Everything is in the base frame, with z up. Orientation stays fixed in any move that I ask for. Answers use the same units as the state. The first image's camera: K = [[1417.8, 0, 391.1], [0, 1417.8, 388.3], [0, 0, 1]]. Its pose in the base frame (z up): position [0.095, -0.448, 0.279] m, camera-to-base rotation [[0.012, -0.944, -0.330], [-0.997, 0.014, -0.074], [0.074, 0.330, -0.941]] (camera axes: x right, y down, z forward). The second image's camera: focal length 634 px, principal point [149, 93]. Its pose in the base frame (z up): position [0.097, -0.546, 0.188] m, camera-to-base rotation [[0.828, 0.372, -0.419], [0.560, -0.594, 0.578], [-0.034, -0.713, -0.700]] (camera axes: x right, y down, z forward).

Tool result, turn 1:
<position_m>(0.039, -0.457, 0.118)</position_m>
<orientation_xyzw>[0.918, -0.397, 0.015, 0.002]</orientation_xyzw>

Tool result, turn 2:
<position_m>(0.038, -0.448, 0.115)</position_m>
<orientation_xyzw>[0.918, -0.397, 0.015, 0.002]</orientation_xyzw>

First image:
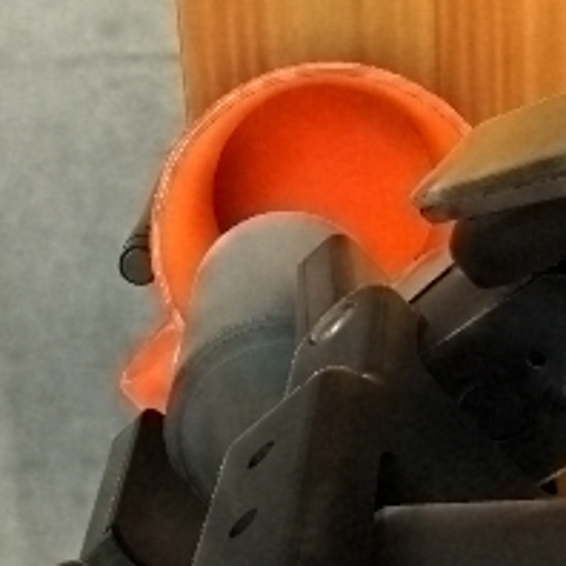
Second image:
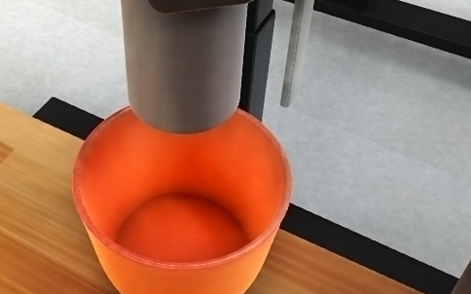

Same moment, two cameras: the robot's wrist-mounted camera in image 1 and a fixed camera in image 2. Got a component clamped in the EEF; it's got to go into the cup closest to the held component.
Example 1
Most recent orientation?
[0.918, -0.397, 0.015, 0.002]
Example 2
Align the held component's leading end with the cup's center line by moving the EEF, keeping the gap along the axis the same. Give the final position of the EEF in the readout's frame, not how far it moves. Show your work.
Now at (0.038, -0.448, 0.115)
Move by (0.004, -0.007, 0.000)
x: 0.038 + 0.004 = 0.042
y: -0.448 - 0.007 = -0.455
z: 0.115 + 0.000 = 0.115
=> (0.042, -0.455, 0.115)
